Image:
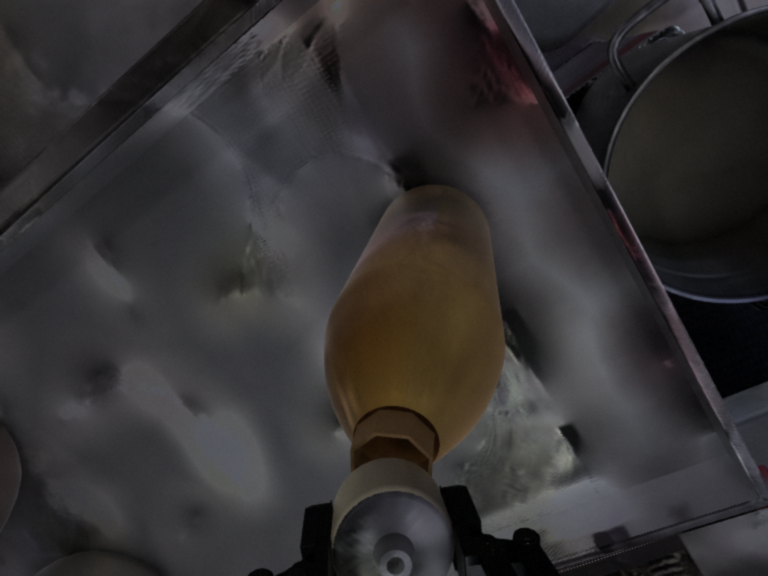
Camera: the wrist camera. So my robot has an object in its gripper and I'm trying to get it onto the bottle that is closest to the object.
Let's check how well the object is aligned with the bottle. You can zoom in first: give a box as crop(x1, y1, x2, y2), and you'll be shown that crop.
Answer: crop(270, 346, 500, 576)
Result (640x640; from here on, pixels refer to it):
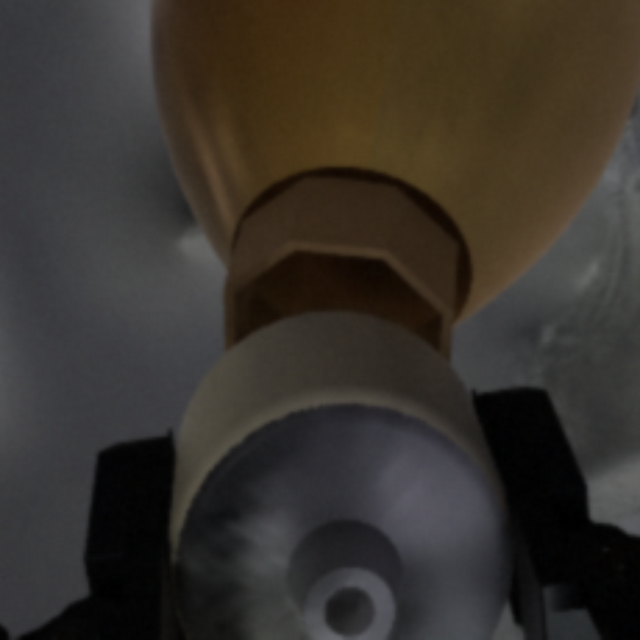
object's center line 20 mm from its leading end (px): (340, 548)
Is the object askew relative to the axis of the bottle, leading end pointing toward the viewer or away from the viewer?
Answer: away
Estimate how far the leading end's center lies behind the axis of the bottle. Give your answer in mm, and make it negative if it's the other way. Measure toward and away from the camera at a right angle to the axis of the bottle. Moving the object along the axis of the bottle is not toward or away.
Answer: 5.7
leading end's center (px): (329, 457)
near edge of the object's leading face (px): (346, 306)
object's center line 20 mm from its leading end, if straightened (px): (306, 606)
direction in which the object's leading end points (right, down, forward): [-0.05, -0.03, 1.00]
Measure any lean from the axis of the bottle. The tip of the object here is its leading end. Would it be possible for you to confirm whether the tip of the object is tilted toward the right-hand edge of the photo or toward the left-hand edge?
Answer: It is tilted toward the left-hand edge.
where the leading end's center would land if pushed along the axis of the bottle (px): (343, 372)
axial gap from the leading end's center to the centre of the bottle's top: 13.8 mm
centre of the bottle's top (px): (336, 337)
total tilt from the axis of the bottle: 24 degrees
